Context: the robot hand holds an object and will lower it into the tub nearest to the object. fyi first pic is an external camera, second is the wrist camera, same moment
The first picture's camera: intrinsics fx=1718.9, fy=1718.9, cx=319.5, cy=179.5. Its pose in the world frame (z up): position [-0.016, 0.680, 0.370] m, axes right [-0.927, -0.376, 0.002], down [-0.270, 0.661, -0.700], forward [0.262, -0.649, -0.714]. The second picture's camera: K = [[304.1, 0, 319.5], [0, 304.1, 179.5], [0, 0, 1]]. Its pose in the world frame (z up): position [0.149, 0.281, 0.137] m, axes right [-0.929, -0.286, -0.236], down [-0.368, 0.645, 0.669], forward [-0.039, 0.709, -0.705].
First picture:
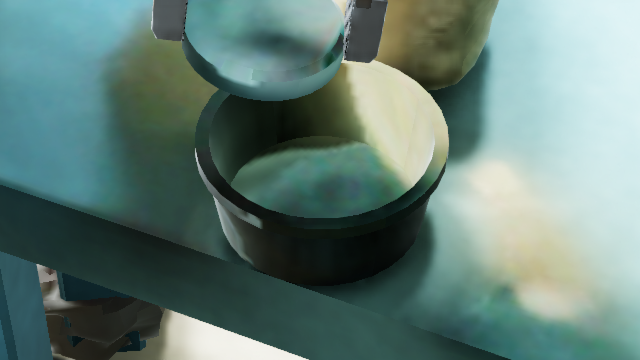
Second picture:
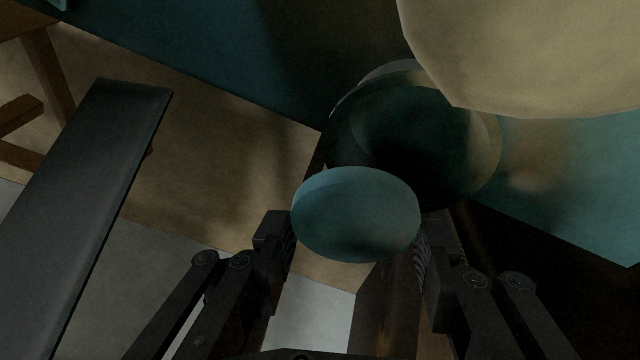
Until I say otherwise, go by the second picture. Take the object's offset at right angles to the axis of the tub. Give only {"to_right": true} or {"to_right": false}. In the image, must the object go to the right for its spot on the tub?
{"to_right": true}

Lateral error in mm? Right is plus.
-16.2 mm
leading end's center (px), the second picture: [354, 207]
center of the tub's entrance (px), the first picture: [321, 136]
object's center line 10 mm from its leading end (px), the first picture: [265, 20]
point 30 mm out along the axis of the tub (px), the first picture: [321, 56]
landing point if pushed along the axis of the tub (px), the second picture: [366, 152]
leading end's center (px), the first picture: [261, 47]
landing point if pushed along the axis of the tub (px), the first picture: [264, 134]

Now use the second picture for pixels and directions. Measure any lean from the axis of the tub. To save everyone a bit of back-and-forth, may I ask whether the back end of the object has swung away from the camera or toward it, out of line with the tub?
Away
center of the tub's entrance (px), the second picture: [404, 156]
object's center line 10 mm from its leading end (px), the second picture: [353, 230]
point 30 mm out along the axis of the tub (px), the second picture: [400, 208]
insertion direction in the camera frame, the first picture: [0.00, 0.70, 0.71]
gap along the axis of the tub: 32.6 mm

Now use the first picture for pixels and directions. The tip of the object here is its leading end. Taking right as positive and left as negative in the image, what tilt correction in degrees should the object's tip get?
7°
